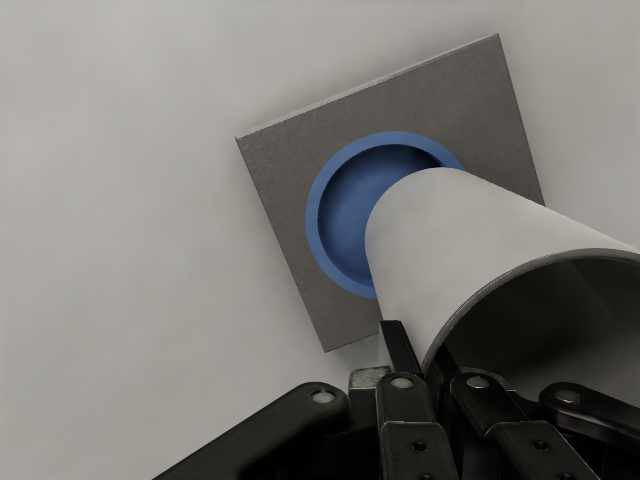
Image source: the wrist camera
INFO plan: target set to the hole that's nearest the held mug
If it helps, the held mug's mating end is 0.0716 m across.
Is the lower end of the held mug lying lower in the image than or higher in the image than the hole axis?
Lower

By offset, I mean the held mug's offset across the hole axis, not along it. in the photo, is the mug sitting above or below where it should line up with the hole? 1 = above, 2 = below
2

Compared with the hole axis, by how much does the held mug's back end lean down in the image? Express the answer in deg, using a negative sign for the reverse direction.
5.1

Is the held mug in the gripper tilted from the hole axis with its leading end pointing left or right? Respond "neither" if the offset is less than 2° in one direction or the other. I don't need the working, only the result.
neither
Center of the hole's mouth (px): [391, 219]
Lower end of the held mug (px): [434, 236]
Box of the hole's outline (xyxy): [318, 144, 464, 288]
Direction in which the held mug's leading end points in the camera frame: [-0.08, -0.34, 0.94]
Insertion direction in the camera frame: [-0.06, -0.26, 0.96]
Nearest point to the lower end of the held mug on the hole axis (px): [396, 224]
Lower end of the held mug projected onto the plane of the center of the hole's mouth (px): [427, 230]
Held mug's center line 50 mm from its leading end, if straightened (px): [467, 267]
